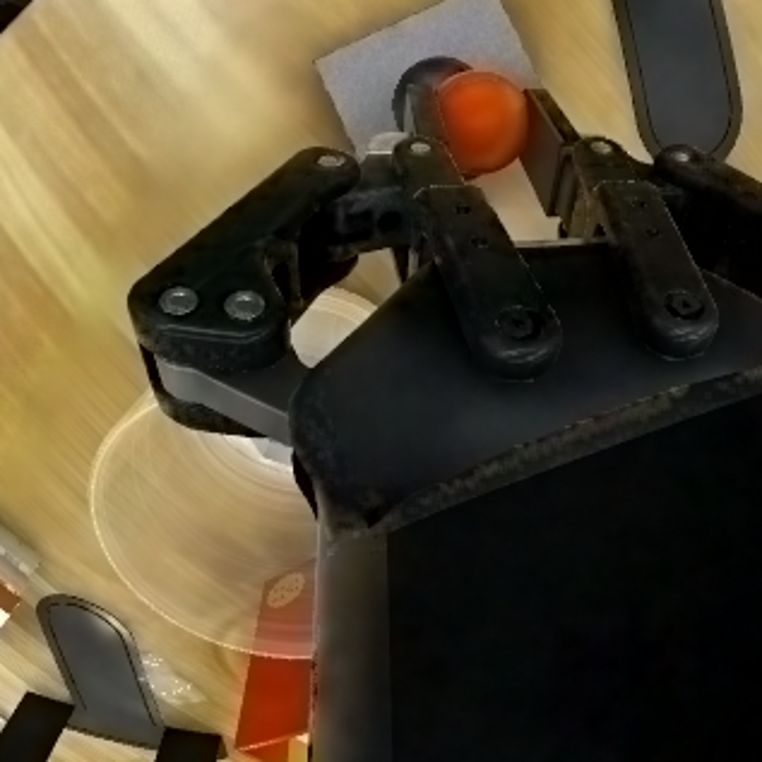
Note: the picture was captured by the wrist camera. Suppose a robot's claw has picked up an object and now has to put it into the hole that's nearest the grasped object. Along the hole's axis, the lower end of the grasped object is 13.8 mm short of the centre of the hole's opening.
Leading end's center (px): [473, 120]
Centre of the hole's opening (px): [441, 104]
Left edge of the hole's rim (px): [392, 104]
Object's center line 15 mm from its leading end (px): [485, 125]
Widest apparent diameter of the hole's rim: 97 px
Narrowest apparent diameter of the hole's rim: 95 px
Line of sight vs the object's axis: 14°
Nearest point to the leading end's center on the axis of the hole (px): [448, 102]
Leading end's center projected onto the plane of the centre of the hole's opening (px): [464, 121]
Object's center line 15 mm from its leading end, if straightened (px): [485, 118]

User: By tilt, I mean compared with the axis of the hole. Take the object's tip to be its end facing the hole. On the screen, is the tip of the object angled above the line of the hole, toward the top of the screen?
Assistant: Yes

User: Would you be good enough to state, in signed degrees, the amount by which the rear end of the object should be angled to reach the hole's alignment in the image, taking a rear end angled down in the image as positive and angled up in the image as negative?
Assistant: -6°

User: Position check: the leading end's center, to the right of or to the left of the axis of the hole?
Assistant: Right

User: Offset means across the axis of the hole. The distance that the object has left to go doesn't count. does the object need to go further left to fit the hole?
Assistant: yes

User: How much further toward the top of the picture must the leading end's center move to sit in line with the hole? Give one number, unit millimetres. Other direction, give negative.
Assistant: 5.4

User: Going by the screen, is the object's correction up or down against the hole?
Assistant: The correction is up on the screen.
